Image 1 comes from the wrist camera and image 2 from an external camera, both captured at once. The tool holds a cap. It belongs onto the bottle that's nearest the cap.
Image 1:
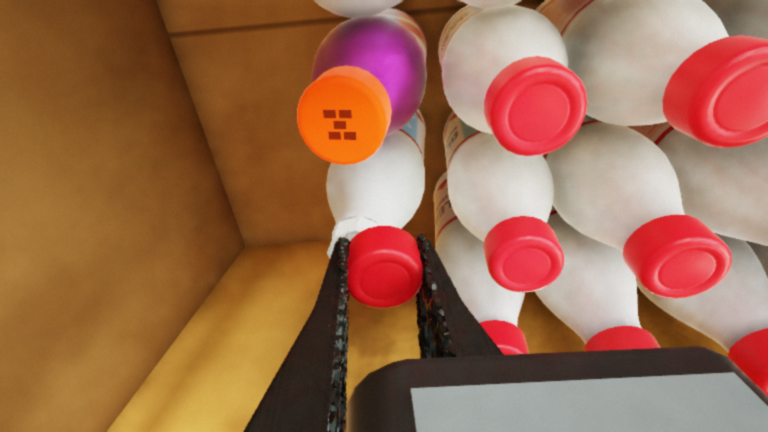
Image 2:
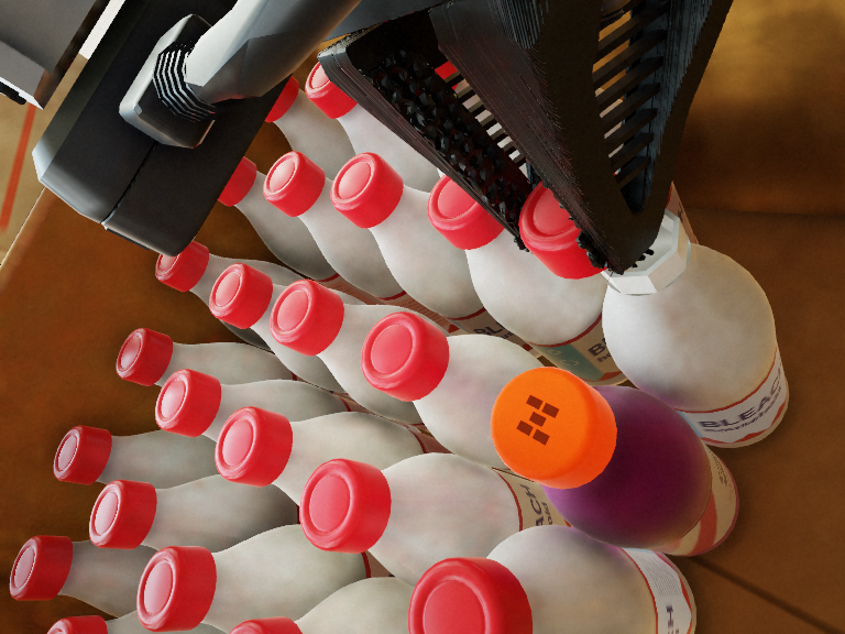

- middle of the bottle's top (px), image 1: (356, 255)
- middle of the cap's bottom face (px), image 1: (382, 256)
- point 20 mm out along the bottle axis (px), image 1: (346, 289)
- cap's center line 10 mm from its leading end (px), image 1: (384, 273)
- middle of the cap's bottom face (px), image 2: (588, 232)
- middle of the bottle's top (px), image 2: (632, 238)
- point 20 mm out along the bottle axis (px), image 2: (609, 199)
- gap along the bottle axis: 3.1 mm
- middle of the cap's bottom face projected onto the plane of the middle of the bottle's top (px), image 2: (592, 238)
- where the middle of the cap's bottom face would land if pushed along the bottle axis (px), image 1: (383, 251)

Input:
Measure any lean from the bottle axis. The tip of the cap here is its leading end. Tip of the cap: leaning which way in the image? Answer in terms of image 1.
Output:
Left

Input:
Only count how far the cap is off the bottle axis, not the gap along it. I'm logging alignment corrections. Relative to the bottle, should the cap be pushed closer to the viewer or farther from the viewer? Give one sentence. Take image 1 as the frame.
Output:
It should be pushed farther from the viewer.

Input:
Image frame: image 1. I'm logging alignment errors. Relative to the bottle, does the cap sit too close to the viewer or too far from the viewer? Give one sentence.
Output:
It sits too close to the viewer.

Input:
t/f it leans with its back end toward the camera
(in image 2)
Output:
false

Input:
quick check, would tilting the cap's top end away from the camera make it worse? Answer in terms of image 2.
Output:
yes

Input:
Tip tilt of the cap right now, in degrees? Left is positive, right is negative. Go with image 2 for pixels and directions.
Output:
-5.0°

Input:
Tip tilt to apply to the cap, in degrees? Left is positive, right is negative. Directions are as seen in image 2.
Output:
+5.0°
